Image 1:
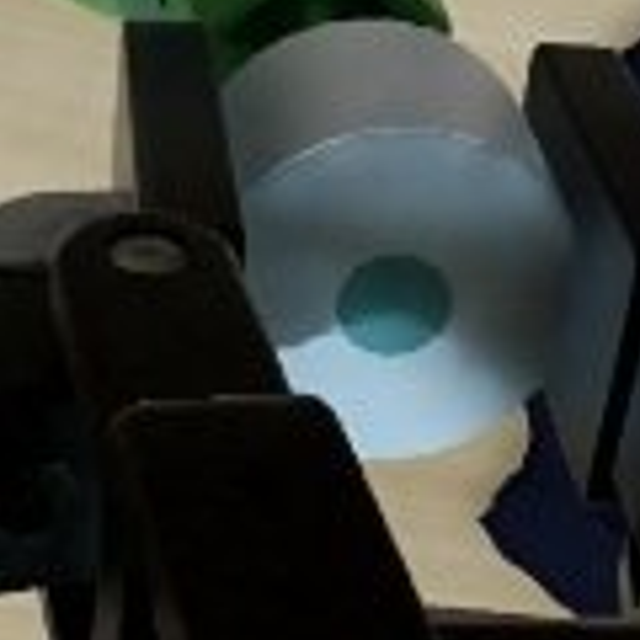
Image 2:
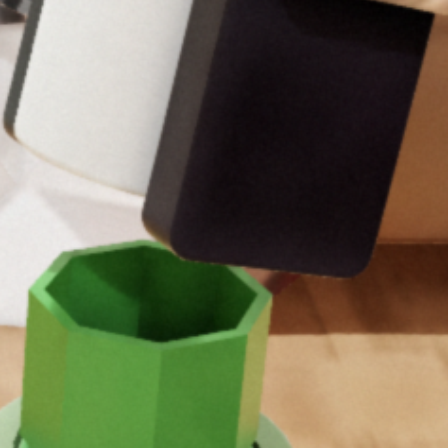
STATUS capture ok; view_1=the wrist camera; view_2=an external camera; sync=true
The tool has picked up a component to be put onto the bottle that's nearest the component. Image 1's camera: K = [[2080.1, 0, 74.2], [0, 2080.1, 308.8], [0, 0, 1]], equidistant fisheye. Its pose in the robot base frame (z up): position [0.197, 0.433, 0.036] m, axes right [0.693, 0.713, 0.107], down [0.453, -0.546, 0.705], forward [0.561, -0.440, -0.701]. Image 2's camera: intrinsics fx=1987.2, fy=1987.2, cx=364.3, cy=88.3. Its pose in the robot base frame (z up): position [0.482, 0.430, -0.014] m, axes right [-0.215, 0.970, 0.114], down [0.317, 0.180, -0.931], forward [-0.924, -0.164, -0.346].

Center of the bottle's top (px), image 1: [321, 72]
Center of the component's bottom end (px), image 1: [358, 177]
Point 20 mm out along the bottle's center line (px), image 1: [368, 223]
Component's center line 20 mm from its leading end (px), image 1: [393, 301]
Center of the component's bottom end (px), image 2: [161, 169]
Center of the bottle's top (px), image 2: [152, 291]
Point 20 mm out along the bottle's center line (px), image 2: [167, 109]
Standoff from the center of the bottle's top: 13.8 mm
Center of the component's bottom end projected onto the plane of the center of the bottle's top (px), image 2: [150, 294]
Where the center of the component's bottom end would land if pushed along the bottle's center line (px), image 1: [326, 75]
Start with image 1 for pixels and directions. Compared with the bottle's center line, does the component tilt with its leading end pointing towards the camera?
No
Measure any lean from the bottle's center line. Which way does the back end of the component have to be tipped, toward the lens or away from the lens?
Away from the lens
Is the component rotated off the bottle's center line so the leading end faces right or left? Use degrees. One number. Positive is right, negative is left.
1
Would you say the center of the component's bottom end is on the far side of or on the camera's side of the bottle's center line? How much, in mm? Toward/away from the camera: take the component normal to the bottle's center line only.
Far side, 0.5 mm
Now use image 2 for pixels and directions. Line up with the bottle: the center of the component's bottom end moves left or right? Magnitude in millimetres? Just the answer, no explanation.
Right, 0.1 mm
